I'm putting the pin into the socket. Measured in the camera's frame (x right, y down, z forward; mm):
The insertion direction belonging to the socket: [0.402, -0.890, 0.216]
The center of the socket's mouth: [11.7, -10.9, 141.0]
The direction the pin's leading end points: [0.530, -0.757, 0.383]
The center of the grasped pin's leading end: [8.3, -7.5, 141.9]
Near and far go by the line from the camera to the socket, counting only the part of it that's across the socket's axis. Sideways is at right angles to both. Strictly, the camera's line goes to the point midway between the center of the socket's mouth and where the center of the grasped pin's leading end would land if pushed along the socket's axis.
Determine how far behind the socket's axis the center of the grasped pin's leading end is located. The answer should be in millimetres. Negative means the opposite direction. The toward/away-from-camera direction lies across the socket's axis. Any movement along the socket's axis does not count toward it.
1.7

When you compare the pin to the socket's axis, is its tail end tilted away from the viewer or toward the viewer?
toward

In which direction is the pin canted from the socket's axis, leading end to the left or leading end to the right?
right

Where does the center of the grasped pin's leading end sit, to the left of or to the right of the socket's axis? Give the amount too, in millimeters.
1.8 mm left
